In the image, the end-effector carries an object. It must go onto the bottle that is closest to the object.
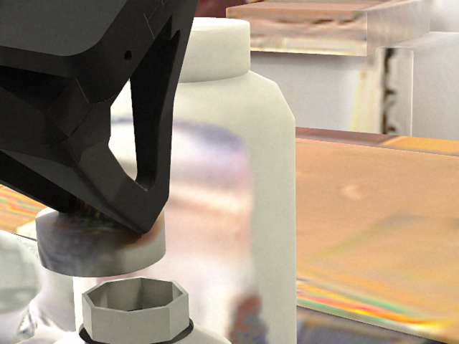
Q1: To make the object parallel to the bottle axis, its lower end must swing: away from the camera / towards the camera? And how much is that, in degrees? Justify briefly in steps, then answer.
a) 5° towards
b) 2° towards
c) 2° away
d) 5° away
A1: Lower end at [102, 255]
10 mm back along its center line: [100, 223]
If it were straight, that would be at [101, 223]
The difference has a component of 0.3 px towards the camera
At about 0.99 px/mm, that's 0.3 / 0.99 = 0.3 mm
Its top leans asin(0.3 / 10) = 2° that way, so its lower end points away from the camera
Final answer: b
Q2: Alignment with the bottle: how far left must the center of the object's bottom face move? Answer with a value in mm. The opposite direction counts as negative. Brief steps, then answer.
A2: Lower end at [102, 255], bottle at [134, 293]
Gap along the axis ≈ 12.3 mm
Pushed straight on, it lands at [104, 295]
Its miss has a component of 30.2 px left
Scale that way ≈ 3.39 px/mm
Offset = 30.2 / 3.39 = 8.9 mm
Final answer: -8.9
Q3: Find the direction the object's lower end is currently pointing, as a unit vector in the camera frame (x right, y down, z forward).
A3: [0.03, 0.96, 0.27]
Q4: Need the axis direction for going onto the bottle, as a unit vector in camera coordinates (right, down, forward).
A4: [0.02, 0.97, 0.24]
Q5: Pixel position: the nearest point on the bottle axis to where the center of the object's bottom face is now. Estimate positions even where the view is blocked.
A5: [133, 254]
